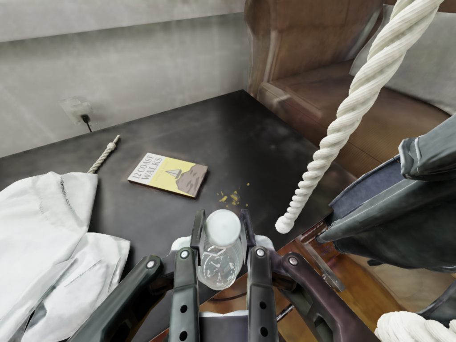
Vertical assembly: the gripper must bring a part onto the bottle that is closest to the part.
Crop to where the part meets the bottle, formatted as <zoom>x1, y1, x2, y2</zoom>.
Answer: <zoom>190, 190, 290, 290</zoom>
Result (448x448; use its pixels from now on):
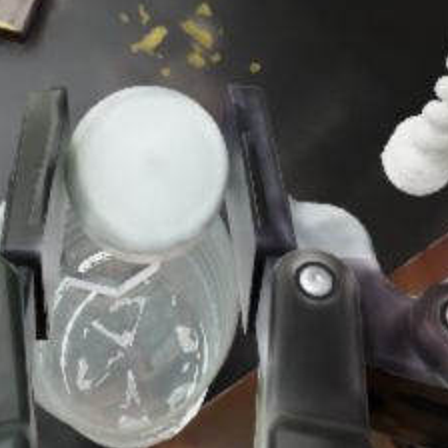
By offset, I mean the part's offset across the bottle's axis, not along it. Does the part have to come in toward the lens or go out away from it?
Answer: in
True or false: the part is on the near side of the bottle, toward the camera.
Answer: False
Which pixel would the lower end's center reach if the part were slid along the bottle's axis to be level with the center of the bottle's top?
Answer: [147, 190]
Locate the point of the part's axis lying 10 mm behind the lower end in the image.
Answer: [146, 166]
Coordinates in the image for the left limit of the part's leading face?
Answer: [69, 188]
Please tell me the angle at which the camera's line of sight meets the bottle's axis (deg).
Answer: 15 degrees
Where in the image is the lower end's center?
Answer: [147, 179]
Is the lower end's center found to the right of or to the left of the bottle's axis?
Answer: Right
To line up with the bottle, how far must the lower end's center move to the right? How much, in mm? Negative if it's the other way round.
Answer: -8.2
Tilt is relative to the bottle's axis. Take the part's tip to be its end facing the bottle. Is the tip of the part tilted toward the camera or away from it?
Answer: away
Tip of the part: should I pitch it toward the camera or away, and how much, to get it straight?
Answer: Toward, 5°
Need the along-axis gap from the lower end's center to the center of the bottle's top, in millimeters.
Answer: 7.1 mm
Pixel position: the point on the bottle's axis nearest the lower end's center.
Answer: [105, 209]
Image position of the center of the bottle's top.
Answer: [107, 220]
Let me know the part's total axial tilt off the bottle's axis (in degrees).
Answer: 5 degrees
